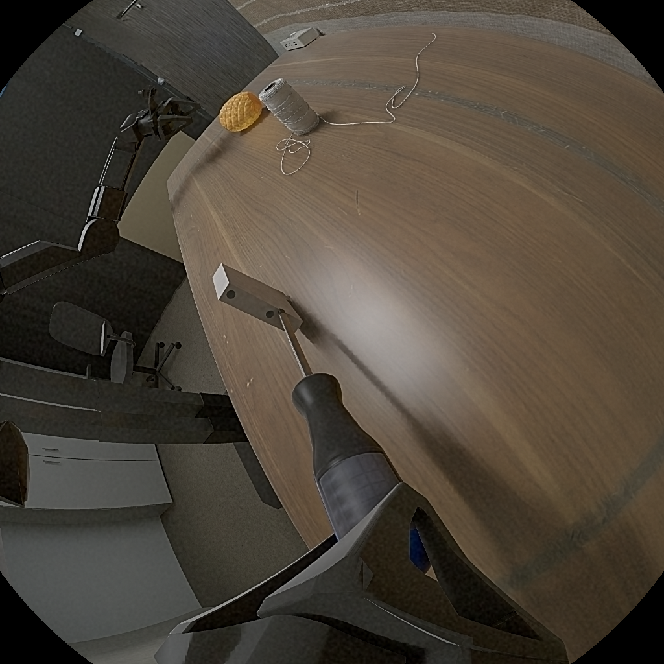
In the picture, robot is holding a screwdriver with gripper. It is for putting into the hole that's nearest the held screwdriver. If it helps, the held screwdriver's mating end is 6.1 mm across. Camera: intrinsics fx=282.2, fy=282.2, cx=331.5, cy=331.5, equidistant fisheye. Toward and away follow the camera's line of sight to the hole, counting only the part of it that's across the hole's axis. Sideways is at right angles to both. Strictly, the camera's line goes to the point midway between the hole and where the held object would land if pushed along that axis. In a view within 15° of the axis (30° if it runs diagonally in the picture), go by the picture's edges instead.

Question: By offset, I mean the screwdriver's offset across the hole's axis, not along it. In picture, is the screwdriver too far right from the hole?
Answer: Yes
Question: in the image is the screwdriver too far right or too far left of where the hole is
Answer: too far right
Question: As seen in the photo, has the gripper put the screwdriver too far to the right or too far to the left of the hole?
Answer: It has put it too far to the right.
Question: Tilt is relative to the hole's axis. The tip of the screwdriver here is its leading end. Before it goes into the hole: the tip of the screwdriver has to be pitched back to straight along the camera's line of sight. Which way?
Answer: Toward the lens
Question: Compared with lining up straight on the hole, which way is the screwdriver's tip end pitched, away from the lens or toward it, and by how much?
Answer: Away from the lens, 6°
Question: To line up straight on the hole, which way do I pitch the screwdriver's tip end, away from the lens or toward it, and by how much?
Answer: Toward the lens, 6°
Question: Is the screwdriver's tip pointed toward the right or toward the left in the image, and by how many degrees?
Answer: Toward the right, 6°
